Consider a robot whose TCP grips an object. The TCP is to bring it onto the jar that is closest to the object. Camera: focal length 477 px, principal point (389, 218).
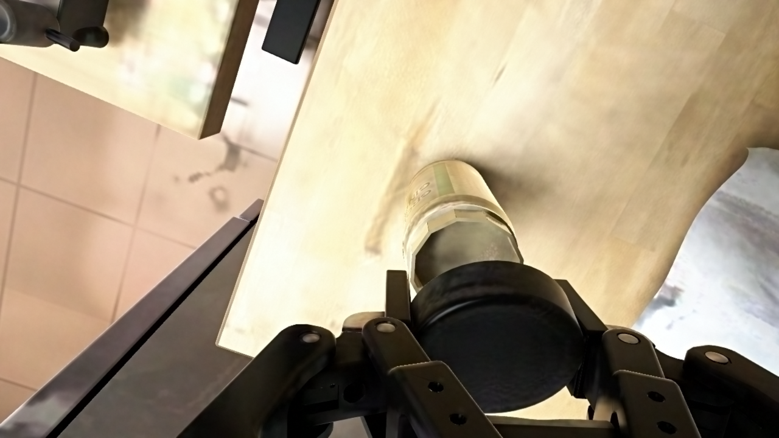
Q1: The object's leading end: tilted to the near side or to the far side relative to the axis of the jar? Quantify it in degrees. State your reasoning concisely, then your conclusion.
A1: Leading end at (486, 322)
10 mm back along its center line: (491, 347)
If it were straight, that would be at (492, 340)
The difference has a component of 7.4 px to the far side
At about 3.09 px/mm, that's 7.4 / 3.09 = 2.4 mm
Its tail end leans asin(2.4 / 10) = 14° that way, so its leading end points to the near side
So: Near side, 14 degrees
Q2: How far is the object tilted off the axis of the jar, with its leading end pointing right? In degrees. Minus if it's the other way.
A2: 5
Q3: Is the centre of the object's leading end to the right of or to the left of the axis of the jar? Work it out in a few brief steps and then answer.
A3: Leading end at (486, 322), jar at (466, 271)
Gap along the axis ≈ 38.0 mm
Pushed straight on, it lands at (469, 270)
Its miss has a component of 2.9 px right
Scale that way ≈ 2.68 px/mm
Offset = 2.9 / 2.68 = 1.1 mm
So: Right
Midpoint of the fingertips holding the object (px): (472, 297)
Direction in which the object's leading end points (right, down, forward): [0.02, -0.54, 0.84]
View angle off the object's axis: 45 degrees
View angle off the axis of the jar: 25 degrees
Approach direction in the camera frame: [0.02, -0.30, 0.95]
